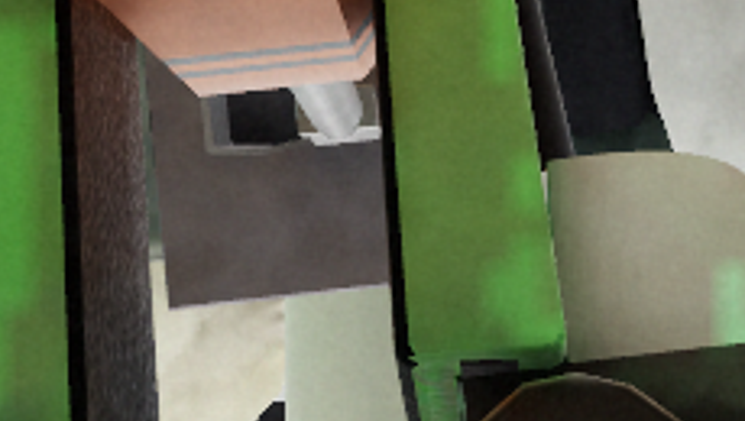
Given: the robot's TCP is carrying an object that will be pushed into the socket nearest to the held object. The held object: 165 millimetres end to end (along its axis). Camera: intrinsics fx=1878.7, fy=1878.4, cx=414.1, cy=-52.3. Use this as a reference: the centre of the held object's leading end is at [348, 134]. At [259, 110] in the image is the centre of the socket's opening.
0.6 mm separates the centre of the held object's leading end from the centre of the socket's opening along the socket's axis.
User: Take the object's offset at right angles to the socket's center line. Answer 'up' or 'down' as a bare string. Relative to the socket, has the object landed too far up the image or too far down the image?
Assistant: down
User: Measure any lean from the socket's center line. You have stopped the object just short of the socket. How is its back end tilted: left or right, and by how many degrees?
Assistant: Left, 2°
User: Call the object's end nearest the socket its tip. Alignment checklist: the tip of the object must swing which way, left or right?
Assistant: left
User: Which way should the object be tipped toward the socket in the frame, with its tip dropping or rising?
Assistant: rising
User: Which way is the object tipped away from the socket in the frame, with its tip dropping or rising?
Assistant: dropping
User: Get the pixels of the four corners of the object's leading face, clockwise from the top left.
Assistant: [312, 130], [383, 122], [384, 138], [313, 146]
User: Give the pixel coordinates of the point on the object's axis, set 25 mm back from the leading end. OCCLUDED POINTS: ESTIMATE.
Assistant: [336, 110]
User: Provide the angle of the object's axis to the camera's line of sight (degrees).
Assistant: 7
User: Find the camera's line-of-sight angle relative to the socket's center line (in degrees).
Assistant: 4
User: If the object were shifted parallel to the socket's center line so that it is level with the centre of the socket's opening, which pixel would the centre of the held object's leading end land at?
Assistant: [348, 134]
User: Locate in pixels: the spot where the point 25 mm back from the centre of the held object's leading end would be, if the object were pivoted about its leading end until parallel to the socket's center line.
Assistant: [343, 136]
